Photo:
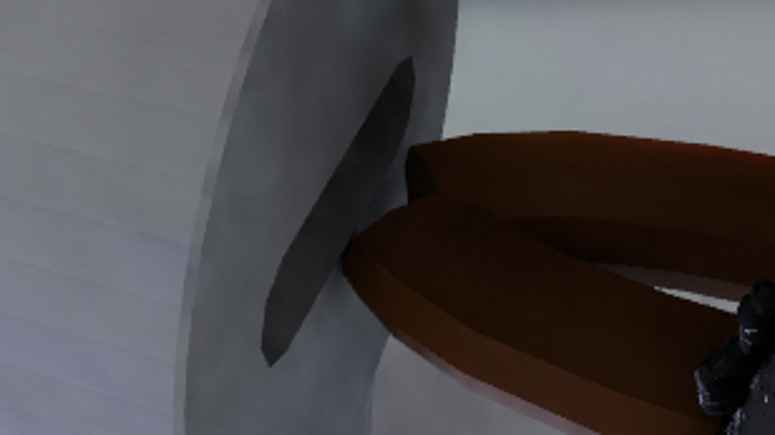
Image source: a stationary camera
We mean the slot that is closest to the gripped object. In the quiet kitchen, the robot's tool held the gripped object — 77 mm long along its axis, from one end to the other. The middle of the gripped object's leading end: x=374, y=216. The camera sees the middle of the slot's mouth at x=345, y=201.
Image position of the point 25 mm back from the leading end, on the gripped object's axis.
x=651, y=286
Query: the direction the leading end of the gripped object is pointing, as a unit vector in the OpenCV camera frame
[-0.88, -0.25, 0.42]
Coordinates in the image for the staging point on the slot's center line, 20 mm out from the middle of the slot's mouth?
x=577, y=256
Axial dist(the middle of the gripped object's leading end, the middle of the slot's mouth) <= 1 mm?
Yes
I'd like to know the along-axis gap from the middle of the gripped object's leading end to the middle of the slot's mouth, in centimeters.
0.05 cm
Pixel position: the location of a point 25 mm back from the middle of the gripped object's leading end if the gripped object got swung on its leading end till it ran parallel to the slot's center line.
x=652, y=283
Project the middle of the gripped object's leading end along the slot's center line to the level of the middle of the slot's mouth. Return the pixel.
x=368, y=215
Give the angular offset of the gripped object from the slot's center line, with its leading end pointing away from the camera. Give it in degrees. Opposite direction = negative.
1.2
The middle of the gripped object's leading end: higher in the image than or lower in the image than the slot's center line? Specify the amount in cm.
Lower, 0.07 cm
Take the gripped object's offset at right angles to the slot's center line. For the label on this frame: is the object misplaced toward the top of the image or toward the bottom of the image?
Bottom
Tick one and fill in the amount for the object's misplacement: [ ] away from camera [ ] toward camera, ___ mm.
Away from camera, 9.1 mm
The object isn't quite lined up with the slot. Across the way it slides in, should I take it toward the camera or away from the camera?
toward
